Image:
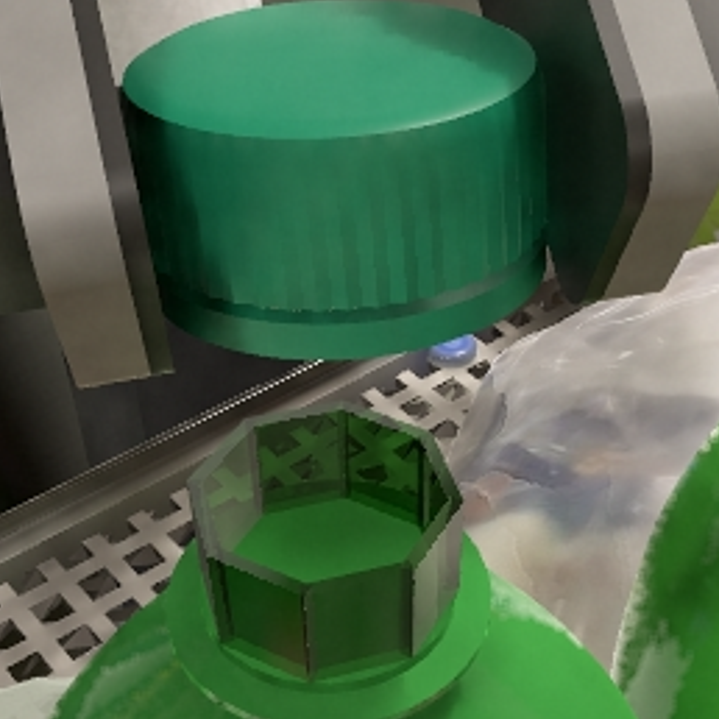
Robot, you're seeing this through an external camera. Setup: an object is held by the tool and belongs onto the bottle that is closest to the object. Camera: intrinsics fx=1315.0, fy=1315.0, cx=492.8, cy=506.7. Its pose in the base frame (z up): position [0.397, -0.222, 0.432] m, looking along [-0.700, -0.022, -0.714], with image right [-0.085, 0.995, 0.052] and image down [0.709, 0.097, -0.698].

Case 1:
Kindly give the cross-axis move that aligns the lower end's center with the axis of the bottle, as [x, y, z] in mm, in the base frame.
[-0.4, -3.0, 0.0]
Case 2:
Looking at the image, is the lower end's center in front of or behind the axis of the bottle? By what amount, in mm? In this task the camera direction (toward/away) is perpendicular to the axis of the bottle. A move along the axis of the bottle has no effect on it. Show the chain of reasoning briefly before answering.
Lower end at [349, 261], bottle at [325, 490]
Gap along the axis ≈ 26.6 mm
Pushed straight on, it lands at [356, 497]
Its miss has a component of 7.5 px toward the viewer
Scale that way ≈ 7.53 px/mm
Offset = 7.5 / 7.53 = 1.0 mm
Answer: 1.0 mm in front
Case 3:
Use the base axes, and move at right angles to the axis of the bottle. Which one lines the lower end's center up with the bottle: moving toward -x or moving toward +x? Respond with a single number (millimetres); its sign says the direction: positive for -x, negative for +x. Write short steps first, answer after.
Move to the right ≈ -2.9 mm, along [-0.19, 0.98, 0.00]
Move away from the viewer ≈ 1.0 mm, along [-0.98, -0.19, 0.00]
x: -2.9 × -0.19 + 1.0 × -0.98 = -0.4 mm
Answer: +0.4
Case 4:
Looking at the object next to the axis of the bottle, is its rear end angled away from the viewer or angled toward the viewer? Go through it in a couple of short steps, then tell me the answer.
Lower end at [349, 261]
10 mm back along its center line: [338, 139]
If it were straight, that would be at [345, 148]
The difference has a component of 11.6 px away from the viewer
At about 7.05 px/mm, that's 11.6 / 7.05 = 1.6 mm
Its rear end leans asin(1.6 / 10) = 9° that way, so its lower end points toward the viewer
Answer: Away
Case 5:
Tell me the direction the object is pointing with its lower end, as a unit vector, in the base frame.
[0.15, 0.08, -0.99]
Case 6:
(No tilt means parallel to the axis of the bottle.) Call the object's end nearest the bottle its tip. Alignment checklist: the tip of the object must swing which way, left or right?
left
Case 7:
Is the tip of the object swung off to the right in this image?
Yes.
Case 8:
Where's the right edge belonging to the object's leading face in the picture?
[545, 248]
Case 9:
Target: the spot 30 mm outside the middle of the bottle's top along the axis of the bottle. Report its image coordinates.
[310, 218]
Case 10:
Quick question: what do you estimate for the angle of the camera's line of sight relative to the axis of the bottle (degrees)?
45
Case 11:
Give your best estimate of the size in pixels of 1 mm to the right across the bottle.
10.7
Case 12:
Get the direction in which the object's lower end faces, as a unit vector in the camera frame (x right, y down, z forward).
[0.02, 0.80, 0.60]
